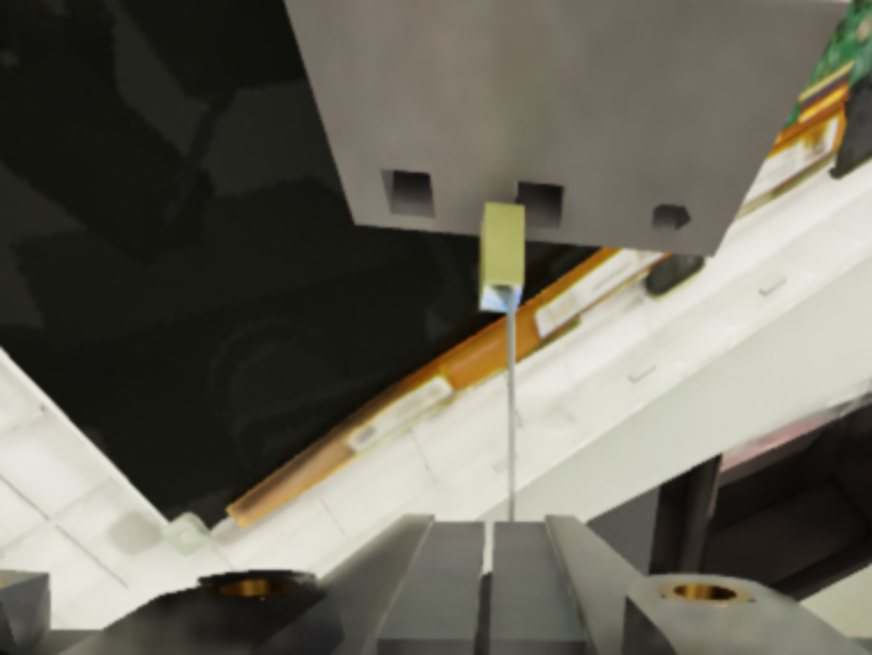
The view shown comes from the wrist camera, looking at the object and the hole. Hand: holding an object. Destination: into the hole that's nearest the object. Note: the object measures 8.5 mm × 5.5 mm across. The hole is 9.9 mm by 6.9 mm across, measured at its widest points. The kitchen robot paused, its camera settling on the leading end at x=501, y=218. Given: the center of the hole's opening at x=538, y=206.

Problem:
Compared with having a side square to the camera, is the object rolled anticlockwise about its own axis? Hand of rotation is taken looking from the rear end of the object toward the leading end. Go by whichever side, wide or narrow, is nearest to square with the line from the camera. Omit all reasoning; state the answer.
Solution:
No

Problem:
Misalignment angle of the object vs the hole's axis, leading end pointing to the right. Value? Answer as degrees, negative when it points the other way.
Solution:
-4

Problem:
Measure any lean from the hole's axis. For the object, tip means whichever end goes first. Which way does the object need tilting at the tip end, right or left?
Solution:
Right

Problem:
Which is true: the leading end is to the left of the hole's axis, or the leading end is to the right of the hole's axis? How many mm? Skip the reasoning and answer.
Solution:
Left, 5.2 mm

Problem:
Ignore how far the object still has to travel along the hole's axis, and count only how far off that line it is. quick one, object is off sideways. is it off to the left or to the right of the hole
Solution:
to the left

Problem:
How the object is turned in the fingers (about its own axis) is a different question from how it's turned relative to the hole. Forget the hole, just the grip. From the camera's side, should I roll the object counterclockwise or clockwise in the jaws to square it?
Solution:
counterclockwise

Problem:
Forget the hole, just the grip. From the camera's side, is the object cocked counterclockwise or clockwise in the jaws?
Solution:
clockwise

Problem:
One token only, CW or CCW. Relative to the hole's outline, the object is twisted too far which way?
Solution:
CW

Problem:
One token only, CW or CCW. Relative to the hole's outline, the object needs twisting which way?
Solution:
CCW

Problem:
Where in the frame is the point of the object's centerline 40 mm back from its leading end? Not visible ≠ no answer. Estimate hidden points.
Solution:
x=498, y=498

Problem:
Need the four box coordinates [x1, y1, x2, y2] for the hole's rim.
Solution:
[513, 181, 565, 229]

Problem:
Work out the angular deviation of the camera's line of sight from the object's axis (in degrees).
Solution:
59°

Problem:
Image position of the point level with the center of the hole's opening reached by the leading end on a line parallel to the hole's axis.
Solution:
x=503, y=202
